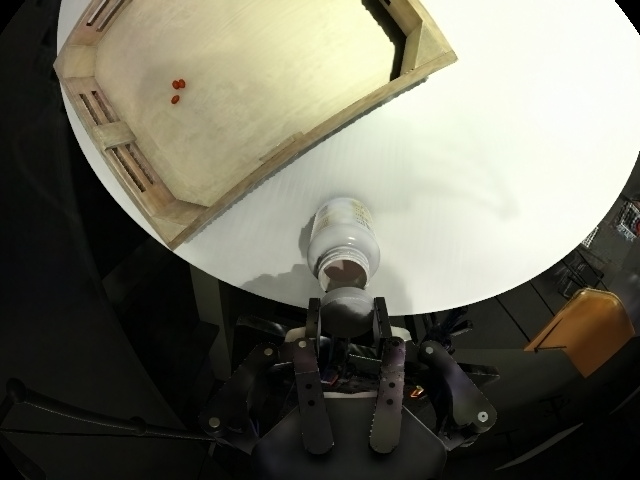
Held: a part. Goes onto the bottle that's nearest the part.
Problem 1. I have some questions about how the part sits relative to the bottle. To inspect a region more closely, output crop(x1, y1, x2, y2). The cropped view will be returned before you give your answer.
crop(290, 230, 430, 370)
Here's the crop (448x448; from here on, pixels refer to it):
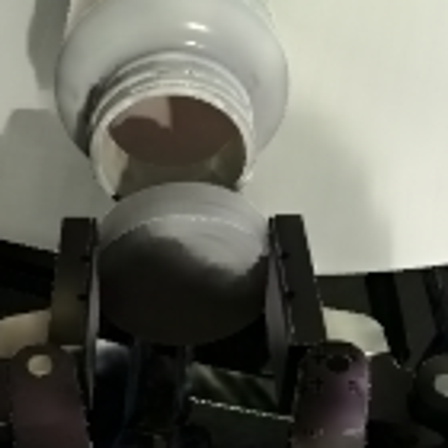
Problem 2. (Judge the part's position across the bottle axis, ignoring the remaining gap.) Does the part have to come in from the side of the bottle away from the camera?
Yes
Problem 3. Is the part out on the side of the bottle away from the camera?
Yes
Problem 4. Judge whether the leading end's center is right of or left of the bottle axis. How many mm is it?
2.3 mm right
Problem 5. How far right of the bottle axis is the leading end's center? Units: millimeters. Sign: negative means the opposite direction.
2.3
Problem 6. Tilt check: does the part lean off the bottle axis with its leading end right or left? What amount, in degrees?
0.5 degrees left
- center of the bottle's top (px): (171, 157)
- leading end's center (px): (182, 250)
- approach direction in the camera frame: [0.07, -0.47, 0.88]
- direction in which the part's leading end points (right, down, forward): [0.06, -0.47, 0.88]
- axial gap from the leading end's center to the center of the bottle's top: 5.3 mm
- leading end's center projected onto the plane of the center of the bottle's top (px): (182, 235)
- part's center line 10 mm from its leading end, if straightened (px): (183, 282)
